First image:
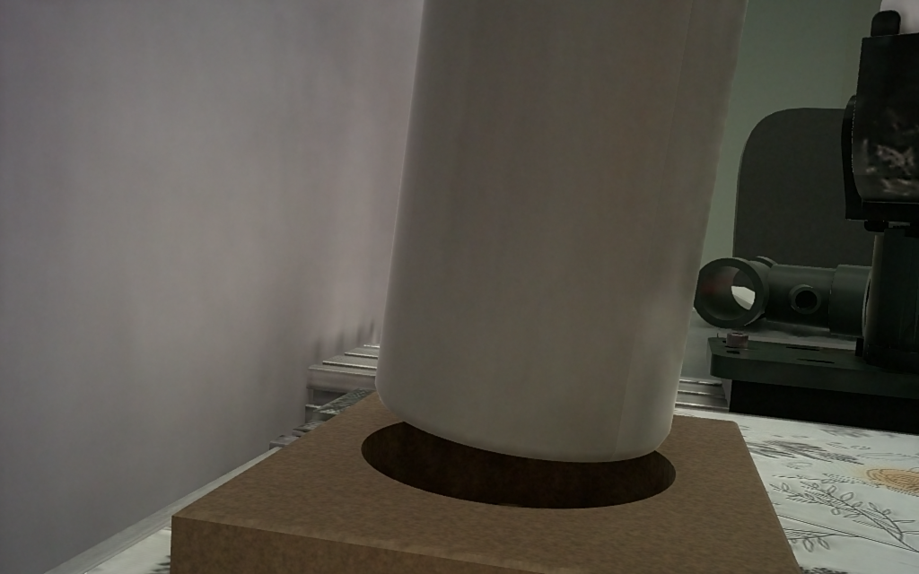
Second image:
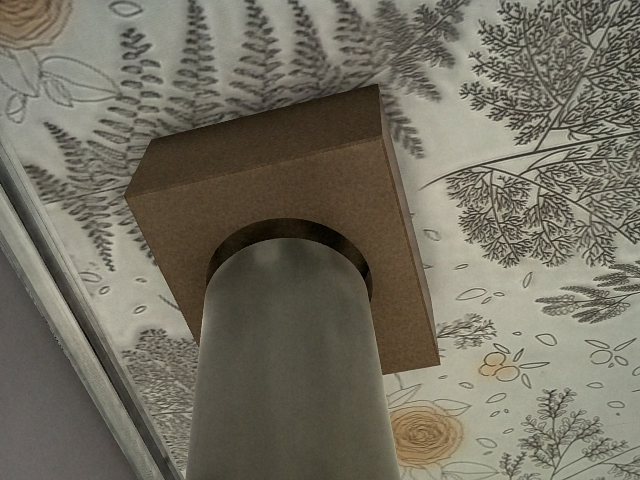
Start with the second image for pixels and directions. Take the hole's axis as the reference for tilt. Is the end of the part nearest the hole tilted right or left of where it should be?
left

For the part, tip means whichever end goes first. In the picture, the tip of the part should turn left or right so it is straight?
right

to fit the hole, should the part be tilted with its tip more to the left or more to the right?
right
